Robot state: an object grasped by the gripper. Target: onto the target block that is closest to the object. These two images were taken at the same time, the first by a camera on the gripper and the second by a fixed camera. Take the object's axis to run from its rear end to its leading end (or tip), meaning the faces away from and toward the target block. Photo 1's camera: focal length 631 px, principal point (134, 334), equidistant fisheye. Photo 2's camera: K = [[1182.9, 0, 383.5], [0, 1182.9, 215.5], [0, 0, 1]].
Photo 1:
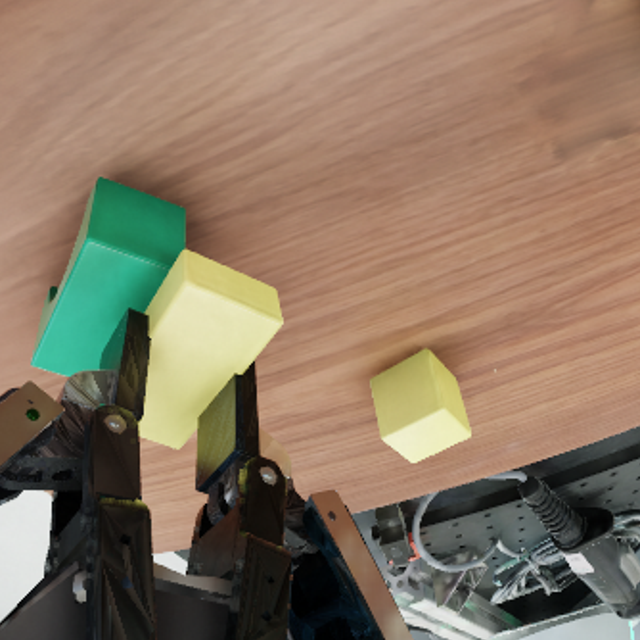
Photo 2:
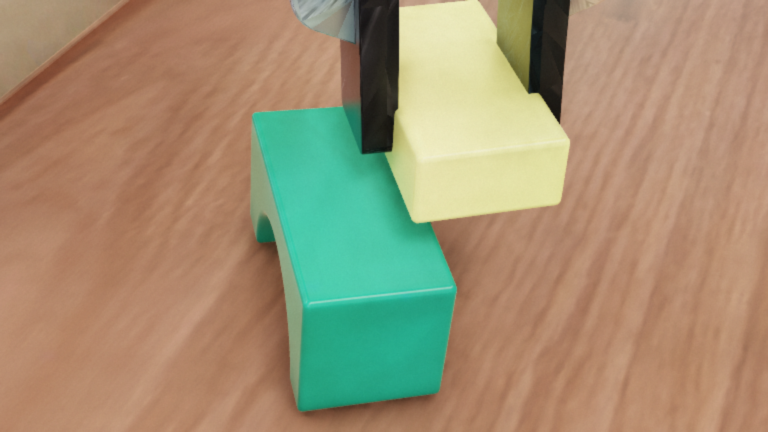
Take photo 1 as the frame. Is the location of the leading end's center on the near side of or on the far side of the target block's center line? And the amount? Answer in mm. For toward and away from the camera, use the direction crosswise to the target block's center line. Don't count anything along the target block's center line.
1 mm to the near side
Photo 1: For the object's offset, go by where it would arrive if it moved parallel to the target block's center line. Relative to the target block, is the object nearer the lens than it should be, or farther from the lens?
Nearer
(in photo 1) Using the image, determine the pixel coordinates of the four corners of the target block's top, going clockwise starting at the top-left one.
(87, 237), (187, 273), (109, 390), (27, 365)
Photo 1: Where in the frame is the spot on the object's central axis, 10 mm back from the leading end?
(180, 365)
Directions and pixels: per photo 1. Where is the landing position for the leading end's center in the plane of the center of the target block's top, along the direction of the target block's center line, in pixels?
(181, 327)
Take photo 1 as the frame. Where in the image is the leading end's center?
(181, 341)
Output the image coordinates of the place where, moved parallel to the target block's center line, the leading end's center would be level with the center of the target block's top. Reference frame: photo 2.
(443, 153)
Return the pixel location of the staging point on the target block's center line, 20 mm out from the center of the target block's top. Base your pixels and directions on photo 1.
(92, 377)
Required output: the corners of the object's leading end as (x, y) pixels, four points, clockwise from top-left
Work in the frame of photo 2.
(349, 70), (473, 57), (562, 206), (412, 226)
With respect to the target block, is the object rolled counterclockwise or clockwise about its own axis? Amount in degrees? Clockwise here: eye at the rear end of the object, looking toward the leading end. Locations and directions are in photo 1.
0.8° clockwise
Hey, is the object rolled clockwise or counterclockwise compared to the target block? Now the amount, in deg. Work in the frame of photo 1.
0.8° clockwise
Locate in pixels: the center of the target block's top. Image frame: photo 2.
(346, 192)
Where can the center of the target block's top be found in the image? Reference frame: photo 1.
(99, 324)
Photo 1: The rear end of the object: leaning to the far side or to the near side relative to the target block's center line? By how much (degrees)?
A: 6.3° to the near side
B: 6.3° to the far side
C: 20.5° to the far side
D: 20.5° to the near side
A
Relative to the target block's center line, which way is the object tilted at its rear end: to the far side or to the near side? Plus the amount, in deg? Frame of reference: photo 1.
6.3° to the near side
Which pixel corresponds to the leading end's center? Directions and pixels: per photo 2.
(446, 132)
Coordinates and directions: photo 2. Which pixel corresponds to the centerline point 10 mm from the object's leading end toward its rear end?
(447, 90)
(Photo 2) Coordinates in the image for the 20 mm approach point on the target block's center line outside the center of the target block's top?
(353, 109)
